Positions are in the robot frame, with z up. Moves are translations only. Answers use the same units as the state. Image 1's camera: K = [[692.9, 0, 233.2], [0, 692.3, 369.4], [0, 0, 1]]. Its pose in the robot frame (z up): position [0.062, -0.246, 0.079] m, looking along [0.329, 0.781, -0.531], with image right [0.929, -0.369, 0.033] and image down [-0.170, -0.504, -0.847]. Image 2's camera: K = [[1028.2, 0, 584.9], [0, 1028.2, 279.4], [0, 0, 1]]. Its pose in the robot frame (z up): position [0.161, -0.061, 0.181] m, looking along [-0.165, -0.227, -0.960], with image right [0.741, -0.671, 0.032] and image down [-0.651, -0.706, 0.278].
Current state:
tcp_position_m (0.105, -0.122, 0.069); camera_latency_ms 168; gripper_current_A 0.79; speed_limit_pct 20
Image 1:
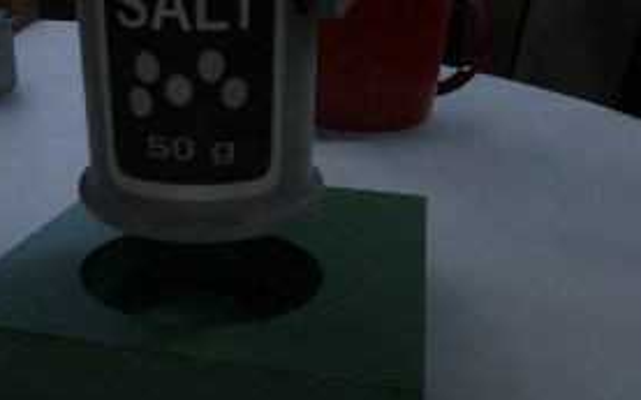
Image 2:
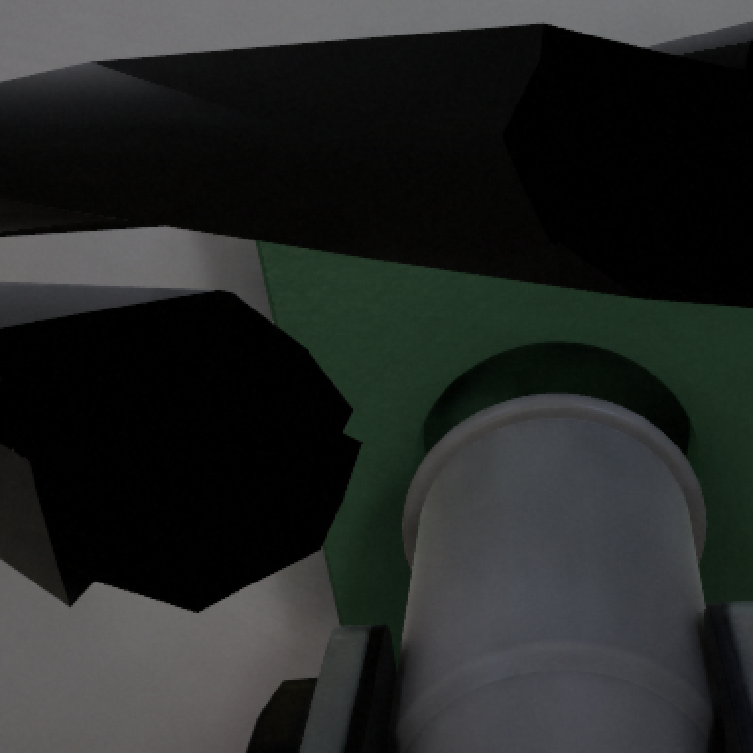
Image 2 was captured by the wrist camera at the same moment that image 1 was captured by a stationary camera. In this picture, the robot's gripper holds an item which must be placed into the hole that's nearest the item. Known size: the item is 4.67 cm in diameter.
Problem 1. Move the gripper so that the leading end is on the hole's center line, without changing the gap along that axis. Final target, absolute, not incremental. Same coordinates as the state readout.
(0.105, -0.123, 0.069)
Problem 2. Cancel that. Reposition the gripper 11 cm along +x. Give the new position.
(0.215, -0.122, 0.069)
